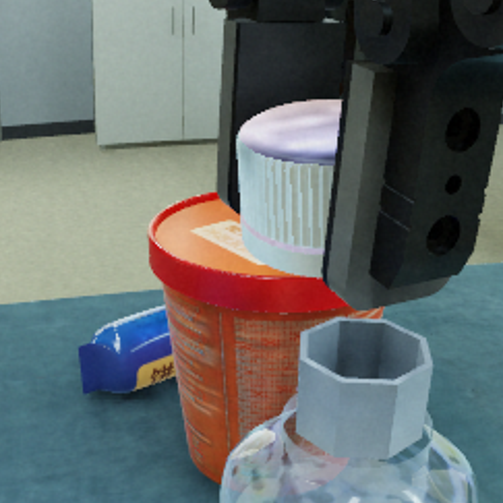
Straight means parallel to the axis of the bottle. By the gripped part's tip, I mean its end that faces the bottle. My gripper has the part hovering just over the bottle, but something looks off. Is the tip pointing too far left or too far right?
Too far right.
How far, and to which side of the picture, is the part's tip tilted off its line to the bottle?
4° to the right
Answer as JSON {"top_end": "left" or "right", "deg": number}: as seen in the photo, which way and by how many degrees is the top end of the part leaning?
{"top_end": "left", "deg": 4}
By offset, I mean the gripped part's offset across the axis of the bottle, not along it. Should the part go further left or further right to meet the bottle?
right
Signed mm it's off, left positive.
7.8 mm
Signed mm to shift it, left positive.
-7.8 mm
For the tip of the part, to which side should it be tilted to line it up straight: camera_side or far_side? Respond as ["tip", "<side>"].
["tip", "camera_side"]
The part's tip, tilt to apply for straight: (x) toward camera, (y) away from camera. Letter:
x
